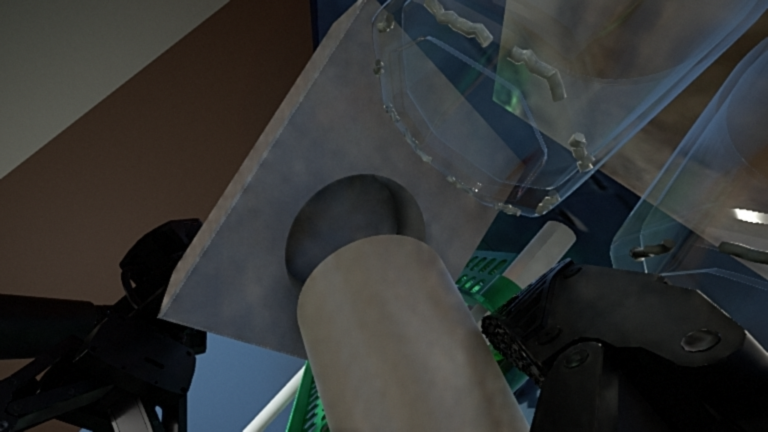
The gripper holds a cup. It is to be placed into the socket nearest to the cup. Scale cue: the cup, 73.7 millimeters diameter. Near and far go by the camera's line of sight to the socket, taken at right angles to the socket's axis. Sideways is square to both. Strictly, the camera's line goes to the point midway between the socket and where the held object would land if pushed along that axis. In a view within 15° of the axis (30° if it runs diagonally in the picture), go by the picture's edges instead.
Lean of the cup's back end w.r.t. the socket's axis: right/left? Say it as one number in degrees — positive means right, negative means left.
-13
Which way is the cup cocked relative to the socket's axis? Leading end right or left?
right
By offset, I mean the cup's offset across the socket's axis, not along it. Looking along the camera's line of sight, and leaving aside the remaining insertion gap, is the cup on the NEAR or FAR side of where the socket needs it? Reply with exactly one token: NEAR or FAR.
FAR
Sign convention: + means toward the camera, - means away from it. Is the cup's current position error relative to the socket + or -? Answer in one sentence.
The error is -.
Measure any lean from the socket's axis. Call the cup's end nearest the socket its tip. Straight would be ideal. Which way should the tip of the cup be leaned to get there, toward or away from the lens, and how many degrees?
Away from the lens, 3°
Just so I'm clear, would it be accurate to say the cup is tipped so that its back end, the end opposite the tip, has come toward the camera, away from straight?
No
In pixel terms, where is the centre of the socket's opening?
x=362, y=248
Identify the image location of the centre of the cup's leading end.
x=376, y=301
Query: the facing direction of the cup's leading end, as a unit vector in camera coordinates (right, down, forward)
[-0.30, -0.43, 0.85]
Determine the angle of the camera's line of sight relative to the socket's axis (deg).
31
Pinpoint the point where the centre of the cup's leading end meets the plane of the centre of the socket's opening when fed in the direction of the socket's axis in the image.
x=361, y=284
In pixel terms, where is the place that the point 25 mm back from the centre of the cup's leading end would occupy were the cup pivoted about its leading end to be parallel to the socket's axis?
x=402, y=331
